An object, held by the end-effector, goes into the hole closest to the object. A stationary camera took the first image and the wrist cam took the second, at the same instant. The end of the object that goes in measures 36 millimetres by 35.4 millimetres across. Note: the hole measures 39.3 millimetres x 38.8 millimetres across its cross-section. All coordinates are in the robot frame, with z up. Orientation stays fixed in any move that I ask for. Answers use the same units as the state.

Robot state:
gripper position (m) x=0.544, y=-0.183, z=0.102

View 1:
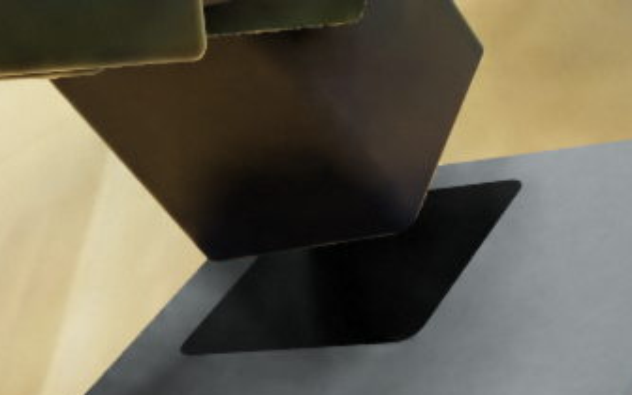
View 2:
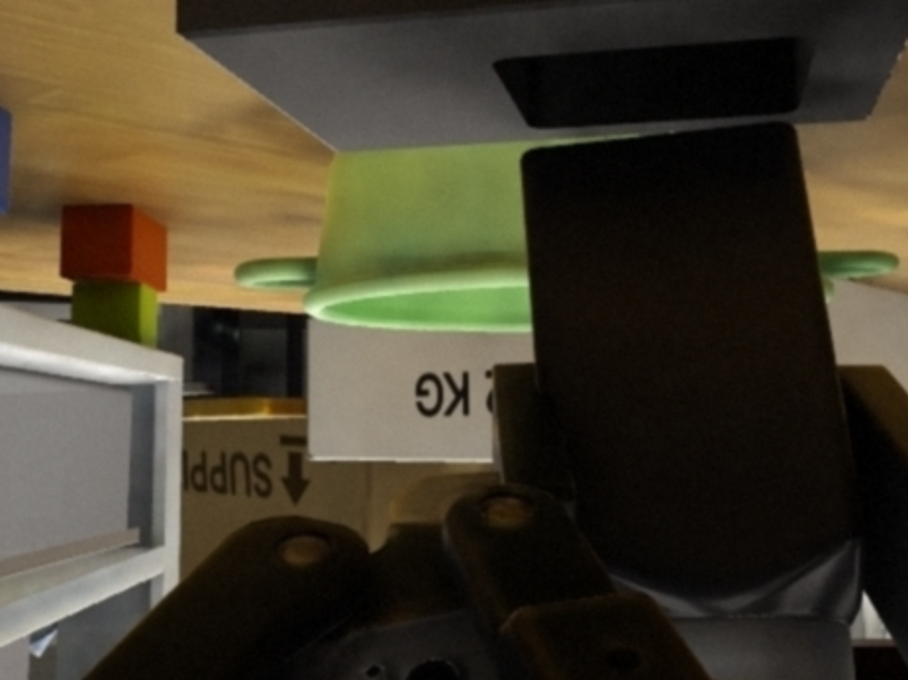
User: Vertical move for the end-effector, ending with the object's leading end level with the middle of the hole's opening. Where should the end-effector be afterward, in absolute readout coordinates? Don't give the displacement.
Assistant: x=0.544, y=-0.183, z=0.090
